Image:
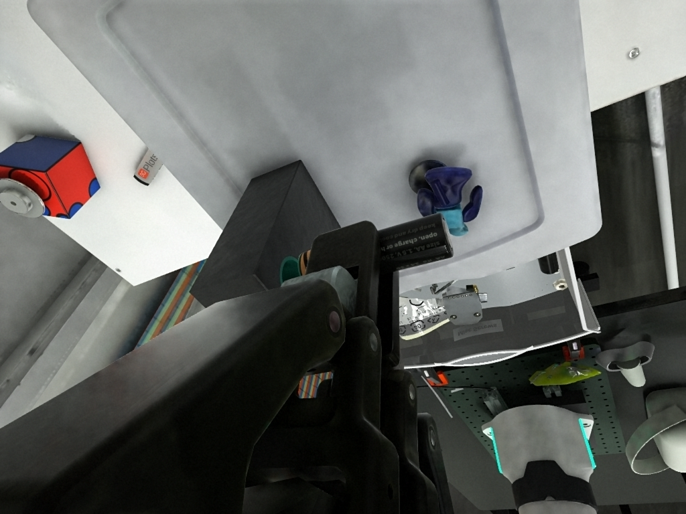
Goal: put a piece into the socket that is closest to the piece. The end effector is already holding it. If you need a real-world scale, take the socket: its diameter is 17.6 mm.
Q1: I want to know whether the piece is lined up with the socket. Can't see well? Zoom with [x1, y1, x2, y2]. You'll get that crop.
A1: [170, 160, 430, 420]
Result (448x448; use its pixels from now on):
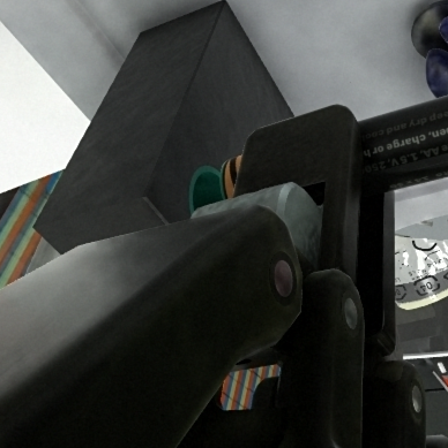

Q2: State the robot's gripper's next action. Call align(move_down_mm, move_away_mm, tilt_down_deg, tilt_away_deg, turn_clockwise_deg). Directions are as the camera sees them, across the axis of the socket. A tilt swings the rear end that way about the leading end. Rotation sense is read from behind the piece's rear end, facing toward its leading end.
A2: align(2.5, 8.3, 0, -1, 0)
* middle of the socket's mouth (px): [215, 210]
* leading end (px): [231, 194]
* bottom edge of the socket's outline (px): [225, 249]
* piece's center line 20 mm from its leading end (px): [320, 170]
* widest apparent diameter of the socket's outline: 80 px
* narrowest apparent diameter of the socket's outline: 41 px
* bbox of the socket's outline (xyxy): [192, 171, 236, 249]
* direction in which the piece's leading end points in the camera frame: [-0.90, 0.25, 0.37]
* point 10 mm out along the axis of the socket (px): [255, 200]
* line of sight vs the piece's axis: 62°

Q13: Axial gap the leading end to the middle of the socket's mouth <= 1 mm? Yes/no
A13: no
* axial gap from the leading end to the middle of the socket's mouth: 0.92 cm
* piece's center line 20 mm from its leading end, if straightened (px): [320, 171]
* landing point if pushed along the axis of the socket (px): [193, 204]
